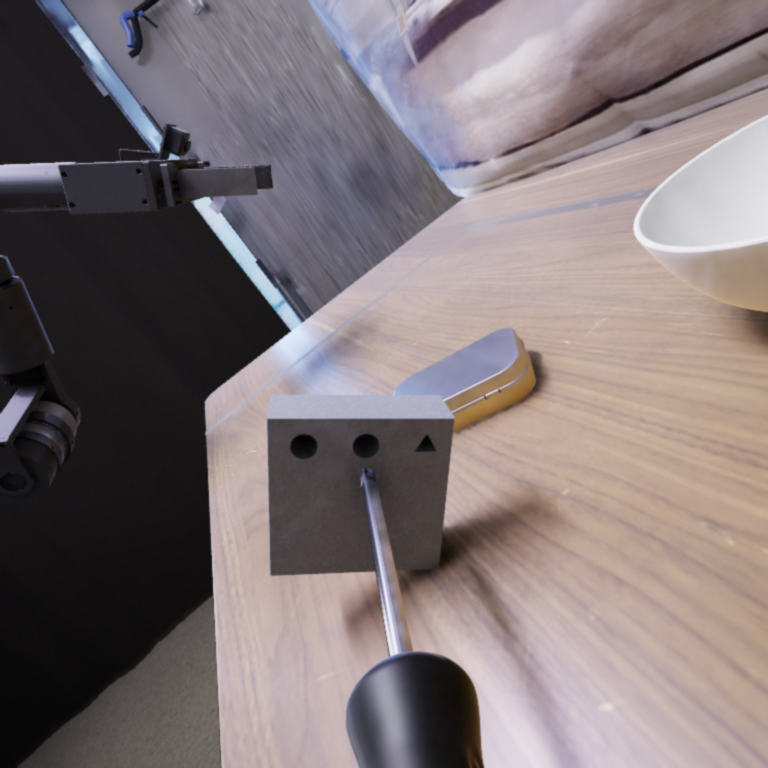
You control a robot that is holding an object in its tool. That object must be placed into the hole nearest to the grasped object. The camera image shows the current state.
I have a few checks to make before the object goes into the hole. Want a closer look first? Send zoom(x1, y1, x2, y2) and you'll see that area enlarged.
zoom(320, 400, 430, 510)
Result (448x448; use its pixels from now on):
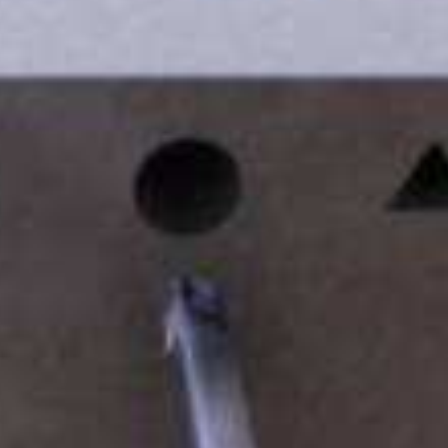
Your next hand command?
Move the object 1.9 mm right and 7.7 mm toward the camera. Then guide it straight in.
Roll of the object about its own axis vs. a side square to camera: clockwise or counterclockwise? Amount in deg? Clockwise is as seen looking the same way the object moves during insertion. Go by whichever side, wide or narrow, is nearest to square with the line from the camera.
clockwise, 23°
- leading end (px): (187, 281)
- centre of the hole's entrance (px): (187, 188)
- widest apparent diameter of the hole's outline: 109 px
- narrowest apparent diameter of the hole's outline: 97 px
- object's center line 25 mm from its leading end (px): (212, 415)
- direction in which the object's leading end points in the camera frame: [-0.12, -0.33, 0.94]
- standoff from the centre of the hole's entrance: 5.0 mm
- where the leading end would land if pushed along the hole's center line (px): (183, 258)
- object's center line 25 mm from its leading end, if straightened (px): (214, 417)
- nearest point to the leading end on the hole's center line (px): (192, 210)
